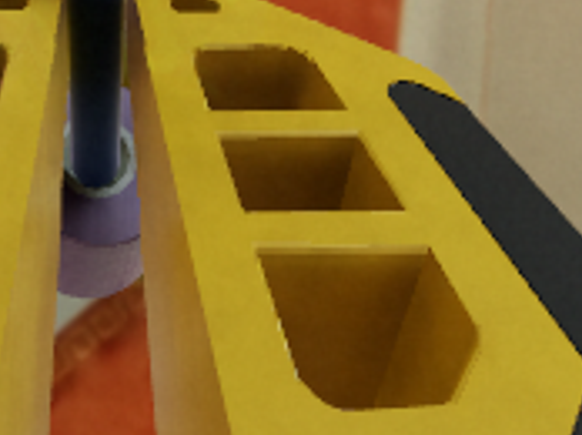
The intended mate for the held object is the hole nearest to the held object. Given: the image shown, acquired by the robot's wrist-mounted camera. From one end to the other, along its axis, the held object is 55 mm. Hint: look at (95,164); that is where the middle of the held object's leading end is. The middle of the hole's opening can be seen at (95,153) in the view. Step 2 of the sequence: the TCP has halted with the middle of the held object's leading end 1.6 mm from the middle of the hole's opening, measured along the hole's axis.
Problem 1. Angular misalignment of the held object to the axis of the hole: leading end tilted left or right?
Right
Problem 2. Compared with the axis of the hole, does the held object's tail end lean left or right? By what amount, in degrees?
Left, 7 degrees
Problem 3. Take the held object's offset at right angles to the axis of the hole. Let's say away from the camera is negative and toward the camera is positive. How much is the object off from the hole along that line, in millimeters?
+2.5 mm
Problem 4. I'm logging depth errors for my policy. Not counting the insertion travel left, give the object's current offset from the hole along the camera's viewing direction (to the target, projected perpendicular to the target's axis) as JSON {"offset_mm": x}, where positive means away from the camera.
{"offset_mm": -2.5}
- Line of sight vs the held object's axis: 30 degrees
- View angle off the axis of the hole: 31 degrees
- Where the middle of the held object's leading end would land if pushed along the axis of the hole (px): (94,170)
